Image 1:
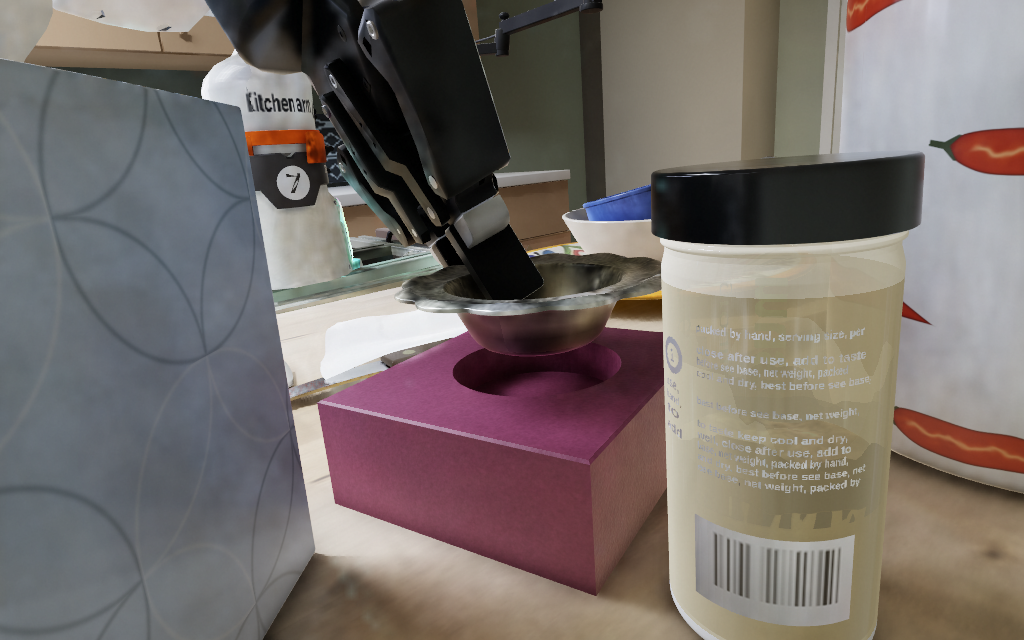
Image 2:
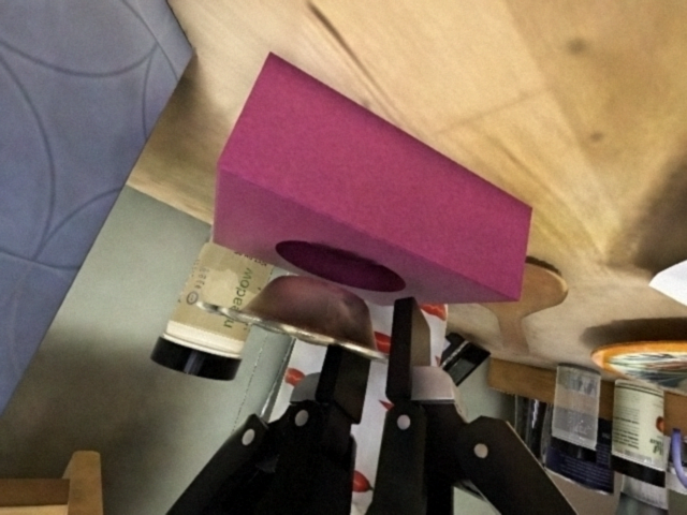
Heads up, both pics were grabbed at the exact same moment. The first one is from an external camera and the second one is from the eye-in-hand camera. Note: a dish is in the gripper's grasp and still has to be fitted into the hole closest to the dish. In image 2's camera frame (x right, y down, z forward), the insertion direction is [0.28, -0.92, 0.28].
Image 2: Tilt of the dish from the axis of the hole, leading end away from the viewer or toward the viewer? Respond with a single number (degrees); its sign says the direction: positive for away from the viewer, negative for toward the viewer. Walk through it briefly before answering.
If it were straight, the dish would be seen about 80° from end-on
It's seen about 80° from end-on
Its tail end leans 80 - 80 = 0°
So: 0
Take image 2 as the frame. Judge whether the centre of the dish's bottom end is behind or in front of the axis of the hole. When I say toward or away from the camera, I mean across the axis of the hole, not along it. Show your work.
Image 2: leading end at [322, 288], hole at [339, 269]
Image 1: leading end at [538, 341], hole at [536, 363]
Let g be the gap along the axis, d the offset away from image 2's camera, and s the offset to the right in image 2
s ≈ -4.7 mm
In image 2 it looks 10.5 mm out along the axis: 0.97 g + 0.24 d = 10.5
In image 1 it looks 1.4 mm across the axis (right is positive): 0.97 d + 0.23 s = 1.4
Solving: g = 10.2 mm, d = 2.6 mm
So: Behind
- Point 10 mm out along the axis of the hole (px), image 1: [534, 337]
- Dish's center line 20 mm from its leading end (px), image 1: [534, 285]
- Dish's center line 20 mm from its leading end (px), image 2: [309, 331]
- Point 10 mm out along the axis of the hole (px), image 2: [332, 290]
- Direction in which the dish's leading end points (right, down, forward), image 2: [0.27, -0.92, 0.29]
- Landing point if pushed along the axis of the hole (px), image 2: [329, 267]
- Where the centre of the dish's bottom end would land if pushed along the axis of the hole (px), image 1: [540, 368]
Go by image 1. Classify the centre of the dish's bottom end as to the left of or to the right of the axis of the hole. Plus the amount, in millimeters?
Right, 1.5 mm
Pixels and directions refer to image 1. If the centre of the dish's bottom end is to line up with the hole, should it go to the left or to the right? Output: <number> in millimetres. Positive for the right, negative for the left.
-1.5
